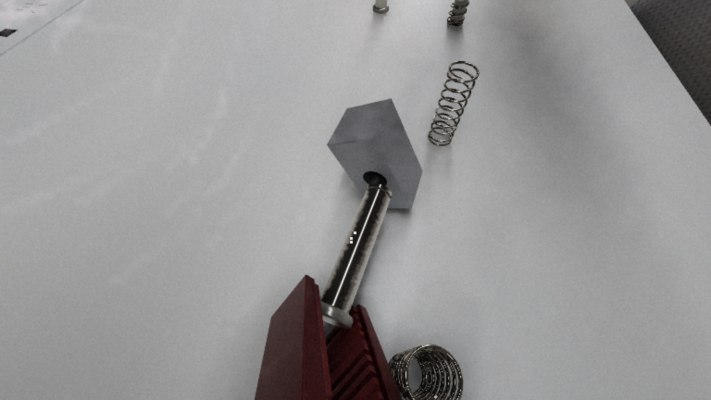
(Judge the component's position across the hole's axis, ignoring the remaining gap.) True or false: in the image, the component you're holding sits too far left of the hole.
False
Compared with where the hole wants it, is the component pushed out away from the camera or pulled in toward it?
Pulled in
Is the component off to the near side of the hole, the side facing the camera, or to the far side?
near
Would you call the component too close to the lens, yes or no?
Yes
